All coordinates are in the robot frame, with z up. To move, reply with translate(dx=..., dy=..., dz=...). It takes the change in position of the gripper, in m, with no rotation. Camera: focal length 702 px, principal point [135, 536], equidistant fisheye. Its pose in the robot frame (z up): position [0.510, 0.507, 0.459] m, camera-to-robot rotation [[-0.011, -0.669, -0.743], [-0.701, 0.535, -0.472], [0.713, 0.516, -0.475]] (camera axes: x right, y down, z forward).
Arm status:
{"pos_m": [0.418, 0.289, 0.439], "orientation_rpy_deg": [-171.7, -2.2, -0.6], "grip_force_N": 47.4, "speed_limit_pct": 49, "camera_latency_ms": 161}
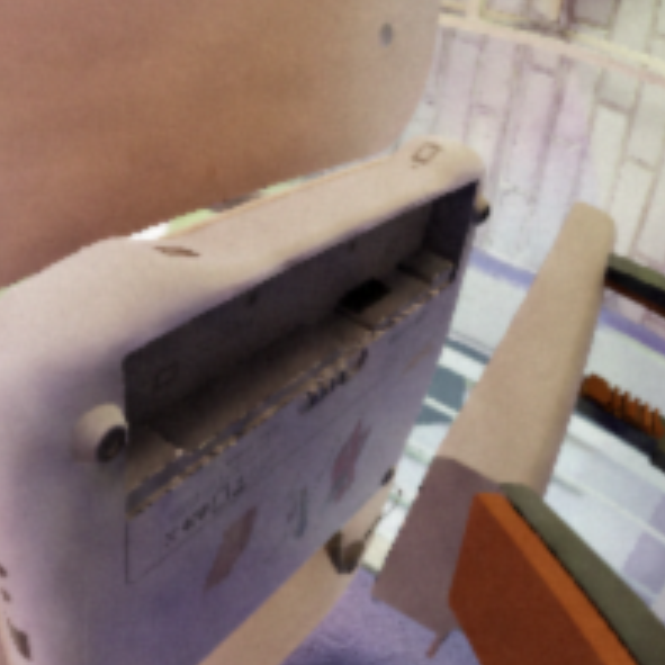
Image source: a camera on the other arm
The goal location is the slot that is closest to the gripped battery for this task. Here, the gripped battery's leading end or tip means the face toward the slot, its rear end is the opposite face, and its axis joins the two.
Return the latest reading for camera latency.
161 ms
